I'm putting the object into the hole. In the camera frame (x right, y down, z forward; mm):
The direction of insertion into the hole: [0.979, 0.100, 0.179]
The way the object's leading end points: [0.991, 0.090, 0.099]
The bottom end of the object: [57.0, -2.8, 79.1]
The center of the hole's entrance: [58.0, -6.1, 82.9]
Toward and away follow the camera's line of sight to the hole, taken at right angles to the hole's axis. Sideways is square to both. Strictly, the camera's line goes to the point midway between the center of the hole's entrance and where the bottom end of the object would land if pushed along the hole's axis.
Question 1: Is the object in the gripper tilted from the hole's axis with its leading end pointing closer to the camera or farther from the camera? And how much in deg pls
Closer, 4°
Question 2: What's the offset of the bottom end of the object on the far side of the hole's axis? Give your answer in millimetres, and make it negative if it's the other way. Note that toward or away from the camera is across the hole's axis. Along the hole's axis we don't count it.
-4
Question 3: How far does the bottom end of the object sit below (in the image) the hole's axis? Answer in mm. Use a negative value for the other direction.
3
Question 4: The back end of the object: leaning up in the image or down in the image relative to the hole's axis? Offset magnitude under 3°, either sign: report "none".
none
